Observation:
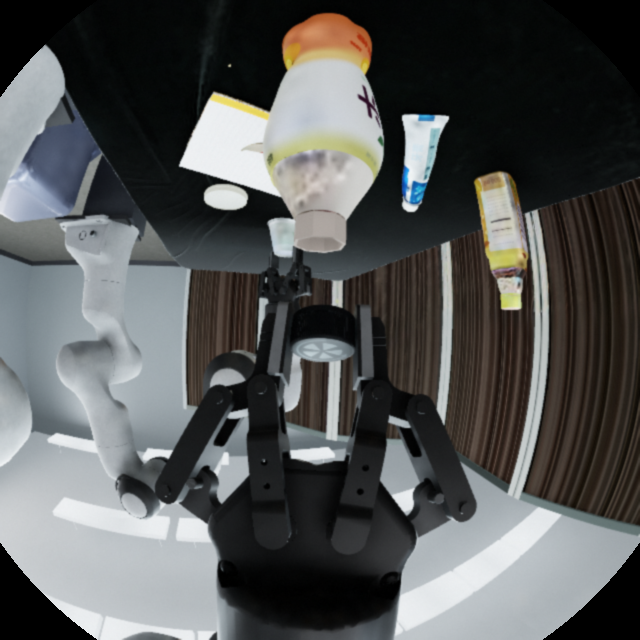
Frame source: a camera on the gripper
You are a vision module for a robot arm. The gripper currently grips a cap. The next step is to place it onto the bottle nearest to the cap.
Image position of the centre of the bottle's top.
[319, 244]
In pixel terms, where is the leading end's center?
[323, 321]
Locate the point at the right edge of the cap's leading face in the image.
[355, 323]
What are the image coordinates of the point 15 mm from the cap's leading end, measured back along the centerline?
[322, 349]
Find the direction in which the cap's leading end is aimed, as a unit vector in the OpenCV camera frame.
[0.05, -0.87, 0.49]
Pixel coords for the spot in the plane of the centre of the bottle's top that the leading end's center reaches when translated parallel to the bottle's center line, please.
[326, 251]
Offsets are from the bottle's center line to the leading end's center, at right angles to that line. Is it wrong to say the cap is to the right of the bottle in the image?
No
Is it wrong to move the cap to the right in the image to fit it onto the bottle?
Yes
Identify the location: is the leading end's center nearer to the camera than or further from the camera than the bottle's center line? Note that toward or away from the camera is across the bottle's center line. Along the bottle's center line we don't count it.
Further
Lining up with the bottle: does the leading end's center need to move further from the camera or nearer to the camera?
Nearer
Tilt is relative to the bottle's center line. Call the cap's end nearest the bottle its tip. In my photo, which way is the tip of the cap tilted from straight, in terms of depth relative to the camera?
Away from the camera
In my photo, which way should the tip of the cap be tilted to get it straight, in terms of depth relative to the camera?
Toward the camera
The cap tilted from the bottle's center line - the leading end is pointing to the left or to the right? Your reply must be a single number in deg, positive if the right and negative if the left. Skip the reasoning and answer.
0.9
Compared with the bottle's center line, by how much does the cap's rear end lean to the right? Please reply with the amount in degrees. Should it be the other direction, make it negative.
-0.9
